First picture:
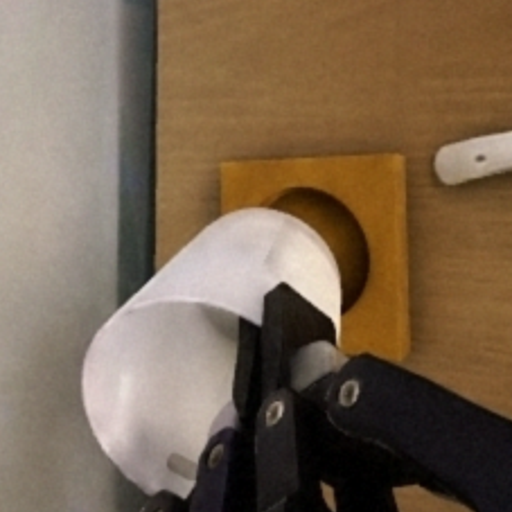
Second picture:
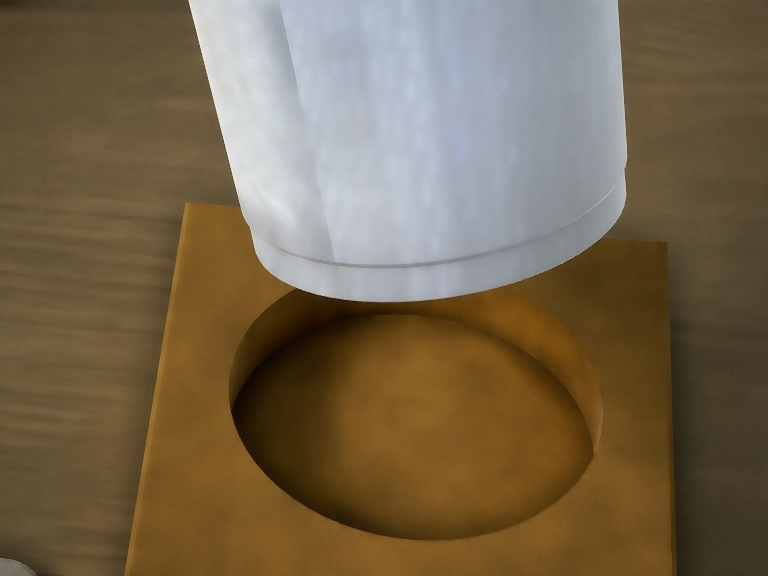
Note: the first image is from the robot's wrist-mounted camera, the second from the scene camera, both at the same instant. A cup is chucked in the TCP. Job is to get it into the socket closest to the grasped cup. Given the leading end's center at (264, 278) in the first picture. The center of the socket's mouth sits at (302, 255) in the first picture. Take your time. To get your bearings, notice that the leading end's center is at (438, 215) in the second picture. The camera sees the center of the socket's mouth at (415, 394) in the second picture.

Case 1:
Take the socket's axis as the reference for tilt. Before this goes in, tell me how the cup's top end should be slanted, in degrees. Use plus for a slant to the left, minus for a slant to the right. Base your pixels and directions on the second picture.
-14°
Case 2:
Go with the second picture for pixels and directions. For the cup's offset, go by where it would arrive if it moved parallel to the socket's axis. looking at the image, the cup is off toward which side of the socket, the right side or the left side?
the right side
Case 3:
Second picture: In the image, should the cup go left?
Yes
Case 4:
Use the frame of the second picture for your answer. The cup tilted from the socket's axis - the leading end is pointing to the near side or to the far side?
near side
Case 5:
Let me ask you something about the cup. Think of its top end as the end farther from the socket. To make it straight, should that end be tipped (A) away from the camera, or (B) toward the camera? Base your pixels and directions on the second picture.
B
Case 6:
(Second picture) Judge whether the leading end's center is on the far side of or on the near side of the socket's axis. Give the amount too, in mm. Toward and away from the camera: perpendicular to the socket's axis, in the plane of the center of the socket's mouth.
6 mm to the far side
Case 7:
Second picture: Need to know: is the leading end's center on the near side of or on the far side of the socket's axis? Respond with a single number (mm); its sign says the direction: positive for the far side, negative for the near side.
6
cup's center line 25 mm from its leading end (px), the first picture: (250, 308)
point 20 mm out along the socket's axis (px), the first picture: (284, 259)
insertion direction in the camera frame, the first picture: [0.46, 0.03, 0.89]
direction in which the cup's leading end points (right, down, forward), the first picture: [0.21, -0.27, 0.94]
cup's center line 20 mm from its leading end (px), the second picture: (420, 108)
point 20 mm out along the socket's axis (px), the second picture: (423, 317)
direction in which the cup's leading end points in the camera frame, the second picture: [0.16, 0.88, 0.44]
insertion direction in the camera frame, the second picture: [-0.06, 0.70, 0.71]
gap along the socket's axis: 39 mm
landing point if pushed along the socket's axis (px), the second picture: (423, 371)
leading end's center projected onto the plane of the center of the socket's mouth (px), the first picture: (300, 267)
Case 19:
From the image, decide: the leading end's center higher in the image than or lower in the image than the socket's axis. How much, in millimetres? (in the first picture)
5 mm lower
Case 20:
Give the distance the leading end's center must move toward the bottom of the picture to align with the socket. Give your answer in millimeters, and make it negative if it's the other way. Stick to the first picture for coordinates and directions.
-5
